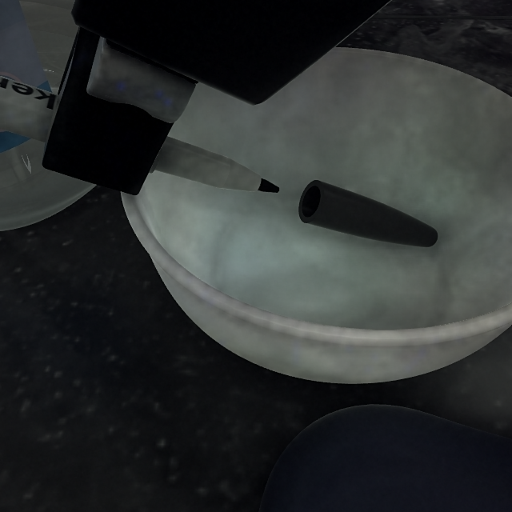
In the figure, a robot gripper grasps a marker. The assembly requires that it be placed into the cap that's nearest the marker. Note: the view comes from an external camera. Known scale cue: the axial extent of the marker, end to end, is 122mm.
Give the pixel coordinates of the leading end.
(279, 190)
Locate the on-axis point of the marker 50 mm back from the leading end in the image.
(93, 131)
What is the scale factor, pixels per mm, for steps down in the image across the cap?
3.5
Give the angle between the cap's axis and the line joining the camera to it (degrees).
59°
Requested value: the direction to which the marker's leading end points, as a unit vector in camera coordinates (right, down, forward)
[0.88, 0.21, 0.43]
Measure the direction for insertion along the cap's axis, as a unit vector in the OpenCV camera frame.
[0.87, 0.20, 0.44]
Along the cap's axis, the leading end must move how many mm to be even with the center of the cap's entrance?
12.0 mm
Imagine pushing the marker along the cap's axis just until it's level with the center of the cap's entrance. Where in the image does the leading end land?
(315, 201)
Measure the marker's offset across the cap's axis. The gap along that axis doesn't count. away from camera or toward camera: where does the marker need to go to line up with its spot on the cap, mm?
away from camera, 2.2 mm
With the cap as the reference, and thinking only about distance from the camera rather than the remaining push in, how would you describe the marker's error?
Closer to the camera than the target
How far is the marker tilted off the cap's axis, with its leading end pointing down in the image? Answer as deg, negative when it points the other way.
0
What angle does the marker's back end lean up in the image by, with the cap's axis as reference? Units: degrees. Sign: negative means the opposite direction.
0
